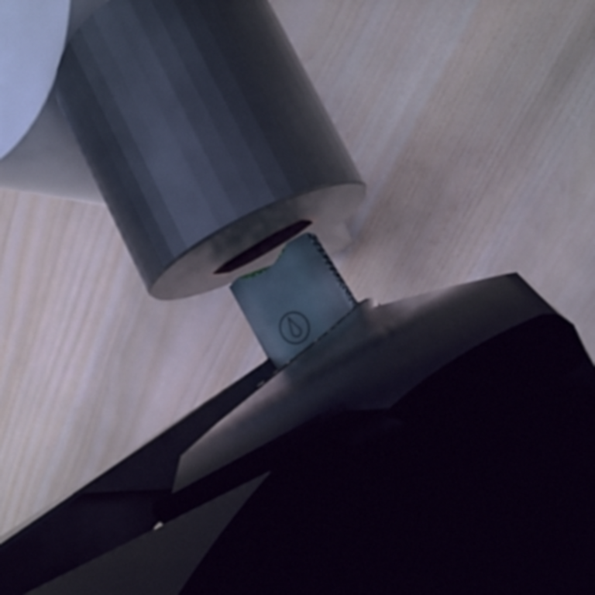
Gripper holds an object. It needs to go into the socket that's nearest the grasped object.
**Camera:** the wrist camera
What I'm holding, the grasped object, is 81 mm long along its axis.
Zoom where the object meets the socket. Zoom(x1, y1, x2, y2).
zoom(180, 210, 390, 420)
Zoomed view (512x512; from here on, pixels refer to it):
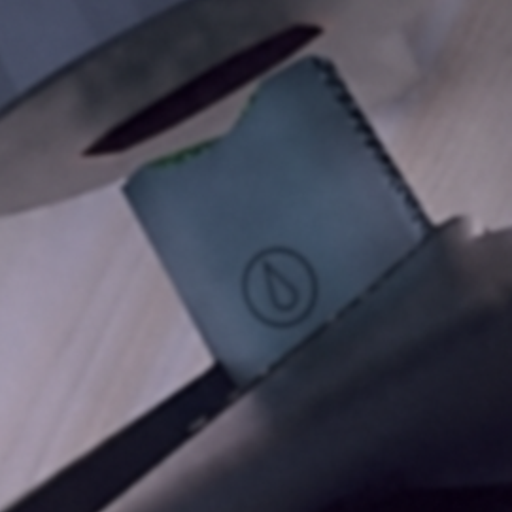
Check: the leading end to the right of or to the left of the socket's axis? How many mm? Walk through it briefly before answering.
Leading end at [225, 124], socket at [202, 93]
Gap along the axis ≈ 3.6 mm
Pushed straight in, it lands at [209, 92]
Its miss has a component of 6.9 px right
Scale that way ≈ 10.18 px/mm
Offset = 6.9 / 10.18 = 0.7 mm
Answer: right, 0.7 mm
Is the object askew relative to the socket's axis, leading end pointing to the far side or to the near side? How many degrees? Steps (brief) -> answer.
If it were straight, the object would be seen about 80° from end-on
It's seen about 76° from end-on
Its back end leans 80 - 76 = 4° to the near side, so its leading end points to the far side
Answer: far side, 4°
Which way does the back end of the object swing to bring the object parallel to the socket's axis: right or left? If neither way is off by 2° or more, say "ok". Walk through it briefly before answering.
Leading end at [225, 124]
20 mm back along its center line: [328, 300]
If it were straight, that would be at [317, 306]
The difference has a component of 12.0 px right
At about 10.37 px/mm, that's 12.0 / 10.37 = 1.2 mm
Its back end leans asin(1.2 / 20) = 3° that way, so its leading end points left
Answer: left
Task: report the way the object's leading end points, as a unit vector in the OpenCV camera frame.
[-0.50, -0.86, 0.14]
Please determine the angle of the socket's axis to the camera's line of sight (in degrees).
78°
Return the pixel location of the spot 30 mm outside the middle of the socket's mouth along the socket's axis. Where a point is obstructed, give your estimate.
[341, 370]
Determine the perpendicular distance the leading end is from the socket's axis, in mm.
1.3 mm
